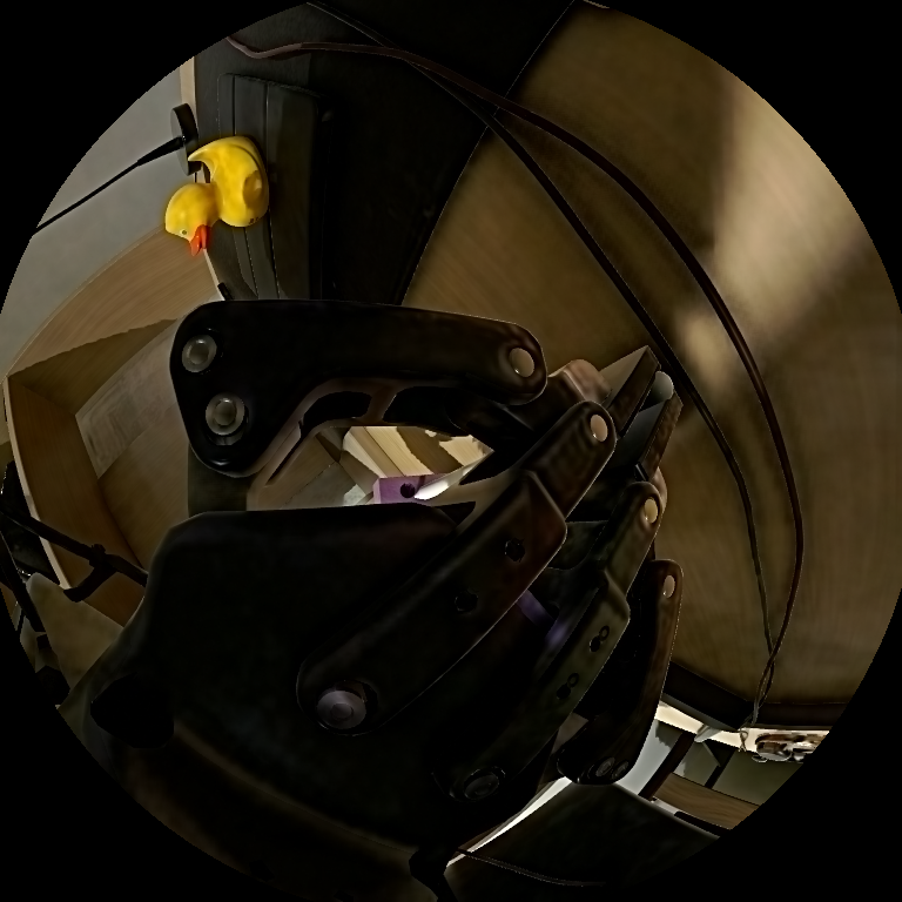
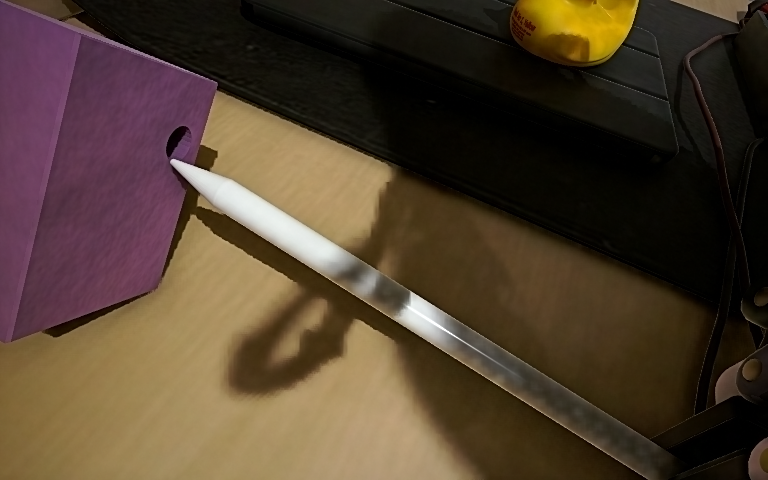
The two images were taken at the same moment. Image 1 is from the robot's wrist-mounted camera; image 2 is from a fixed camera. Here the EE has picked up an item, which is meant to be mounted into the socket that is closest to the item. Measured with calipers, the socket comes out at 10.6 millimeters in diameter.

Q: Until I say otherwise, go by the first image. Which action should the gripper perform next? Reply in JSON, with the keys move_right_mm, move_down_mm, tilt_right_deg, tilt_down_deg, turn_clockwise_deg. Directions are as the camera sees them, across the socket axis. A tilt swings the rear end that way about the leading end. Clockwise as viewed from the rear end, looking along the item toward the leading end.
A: {"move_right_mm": -4.8, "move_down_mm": -4.3, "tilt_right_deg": -9, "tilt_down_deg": 4, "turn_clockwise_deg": 0}
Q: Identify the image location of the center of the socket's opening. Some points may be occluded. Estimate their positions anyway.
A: (407, 490)
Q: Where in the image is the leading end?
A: (415, 496)
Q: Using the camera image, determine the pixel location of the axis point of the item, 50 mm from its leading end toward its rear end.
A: (449, 482)
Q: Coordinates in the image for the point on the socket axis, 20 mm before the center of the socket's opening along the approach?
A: (414, 487)
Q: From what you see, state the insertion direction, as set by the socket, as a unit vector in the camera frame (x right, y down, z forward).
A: [-0.33, 0.23, 0.92]
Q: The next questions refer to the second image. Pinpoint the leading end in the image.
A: (171, 160)
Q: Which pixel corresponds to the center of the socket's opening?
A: (179, 144)
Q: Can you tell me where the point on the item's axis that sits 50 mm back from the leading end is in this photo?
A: (326, 258)
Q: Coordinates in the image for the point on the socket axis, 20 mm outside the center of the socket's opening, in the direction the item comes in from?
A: (241, 170)
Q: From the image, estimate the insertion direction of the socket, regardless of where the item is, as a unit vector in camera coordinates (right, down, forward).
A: [-0.91, -0.39, 0.12]
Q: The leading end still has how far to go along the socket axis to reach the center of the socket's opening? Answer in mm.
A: 2 mm
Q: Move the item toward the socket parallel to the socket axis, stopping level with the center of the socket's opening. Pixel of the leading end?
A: (164, 157)
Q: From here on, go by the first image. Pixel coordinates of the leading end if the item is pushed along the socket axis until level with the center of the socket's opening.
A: (414, 497)
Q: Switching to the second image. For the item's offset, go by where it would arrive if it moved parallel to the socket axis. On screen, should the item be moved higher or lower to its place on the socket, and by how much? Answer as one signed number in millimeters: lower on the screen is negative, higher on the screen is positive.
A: +5 mm
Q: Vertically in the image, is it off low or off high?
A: Low
